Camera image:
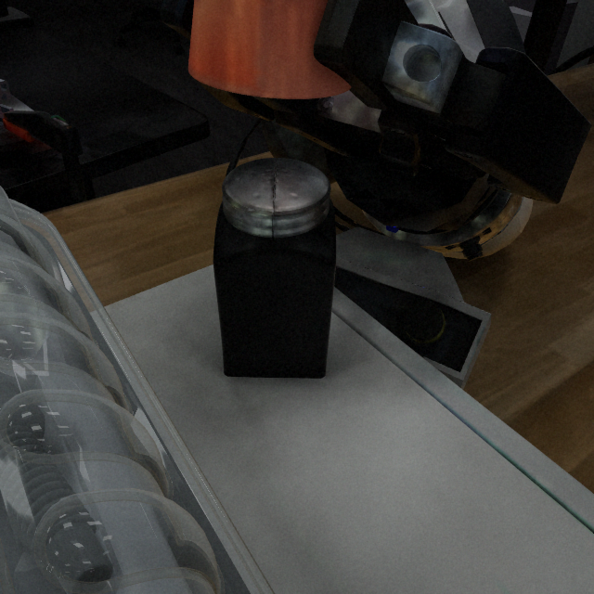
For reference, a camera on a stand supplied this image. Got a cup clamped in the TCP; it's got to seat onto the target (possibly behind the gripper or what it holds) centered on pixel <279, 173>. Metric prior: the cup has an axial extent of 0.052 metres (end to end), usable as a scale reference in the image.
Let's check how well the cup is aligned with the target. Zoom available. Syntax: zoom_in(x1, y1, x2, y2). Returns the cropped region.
zoom_in(110, 0, 430, 320)
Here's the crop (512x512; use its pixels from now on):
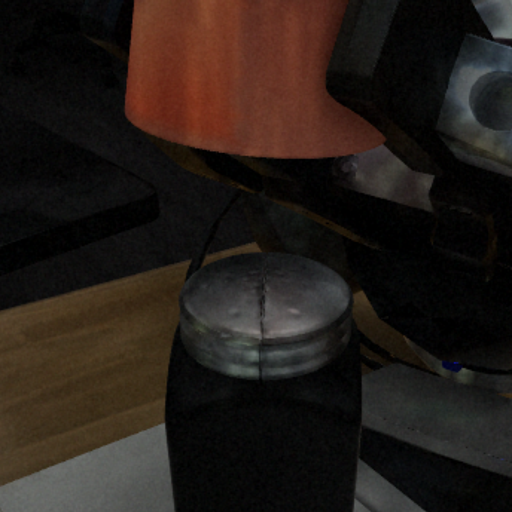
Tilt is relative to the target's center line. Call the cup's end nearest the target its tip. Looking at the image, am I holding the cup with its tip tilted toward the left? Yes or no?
Yes
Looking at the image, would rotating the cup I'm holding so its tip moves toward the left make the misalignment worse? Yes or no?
Yes
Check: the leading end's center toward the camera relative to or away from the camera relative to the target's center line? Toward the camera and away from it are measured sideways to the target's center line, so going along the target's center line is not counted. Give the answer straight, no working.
toward
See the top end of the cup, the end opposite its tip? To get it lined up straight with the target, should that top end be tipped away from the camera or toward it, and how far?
Toward the camera, 5.5 degrees.
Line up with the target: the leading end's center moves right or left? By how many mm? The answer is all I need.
right, 2.3 mm
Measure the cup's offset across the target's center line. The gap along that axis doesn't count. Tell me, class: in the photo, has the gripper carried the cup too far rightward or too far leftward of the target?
It has carried it too far leftward.
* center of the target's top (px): (270, 276)
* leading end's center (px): (258, 123)
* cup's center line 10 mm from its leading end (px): (263, 52)
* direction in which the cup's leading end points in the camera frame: [-0.11, 0.82, 0.57]
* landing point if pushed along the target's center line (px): (257, 285)
